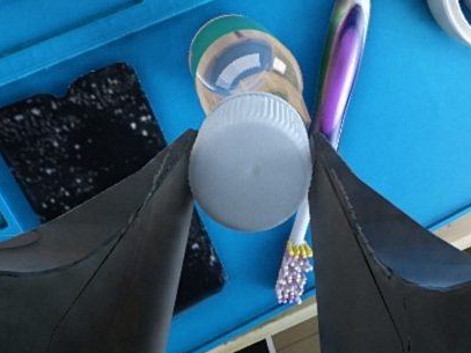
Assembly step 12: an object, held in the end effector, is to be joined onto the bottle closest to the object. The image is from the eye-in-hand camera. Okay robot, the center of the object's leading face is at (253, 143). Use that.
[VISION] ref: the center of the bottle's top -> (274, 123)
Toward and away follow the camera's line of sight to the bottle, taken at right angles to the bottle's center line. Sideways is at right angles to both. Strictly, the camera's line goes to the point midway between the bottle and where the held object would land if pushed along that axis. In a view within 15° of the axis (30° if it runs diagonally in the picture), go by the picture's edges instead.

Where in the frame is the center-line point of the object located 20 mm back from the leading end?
(250, 170)
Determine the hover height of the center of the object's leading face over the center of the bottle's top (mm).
27.1 mm
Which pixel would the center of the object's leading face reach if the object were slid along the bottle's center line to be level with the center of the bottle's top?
(237, 111)
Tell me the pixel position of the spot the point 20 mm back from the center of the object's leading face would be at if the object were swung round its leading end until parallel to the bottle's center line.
(269, 176)
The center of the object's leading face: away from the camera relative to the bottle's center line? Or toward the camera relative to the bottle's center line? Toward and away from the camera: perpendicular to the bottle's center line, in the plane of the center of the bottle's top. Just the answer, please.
Toward
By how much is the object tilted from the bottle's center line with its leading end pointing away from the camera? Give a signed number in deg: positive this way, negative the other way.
11
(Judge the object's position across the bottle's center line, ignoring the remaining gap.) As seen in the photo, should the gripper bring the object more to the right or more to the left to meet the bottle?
It should bring it more to the right.
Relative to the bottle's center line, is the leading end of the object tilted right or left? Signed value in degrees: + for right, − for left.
10
